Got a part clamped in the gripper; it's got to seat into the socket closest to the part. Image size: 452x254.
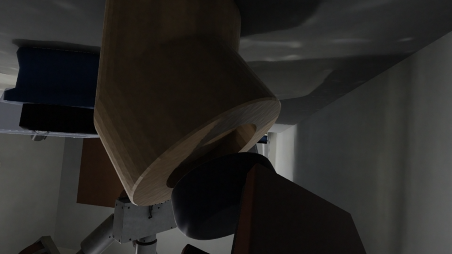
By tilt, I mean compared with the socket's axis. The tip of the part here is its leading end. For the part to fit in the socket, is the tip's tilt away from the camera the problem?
Yes
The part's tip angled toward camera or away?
away
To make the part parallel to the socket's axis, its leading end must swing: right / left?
Left
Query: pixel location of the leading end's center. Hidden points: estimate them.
[222, 184]
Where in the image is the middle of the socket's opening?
[214, 157]
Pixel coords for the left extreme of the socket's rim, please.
[169, 187]
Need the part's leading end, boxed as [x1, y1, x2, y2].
[170, 150, 270, 210]
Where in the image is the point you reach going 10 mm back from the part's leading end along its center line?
[233, 212]
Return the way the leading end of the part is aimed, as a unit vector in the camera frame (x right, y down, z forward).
[-0.33, -0.71, 0.63]
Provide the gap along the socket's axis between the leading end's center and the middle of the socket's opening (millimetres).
8.9 mm
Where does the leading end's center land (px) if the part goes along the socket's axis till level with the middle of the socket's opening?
[208, 161]
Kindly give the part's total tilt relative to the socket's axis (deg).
22°
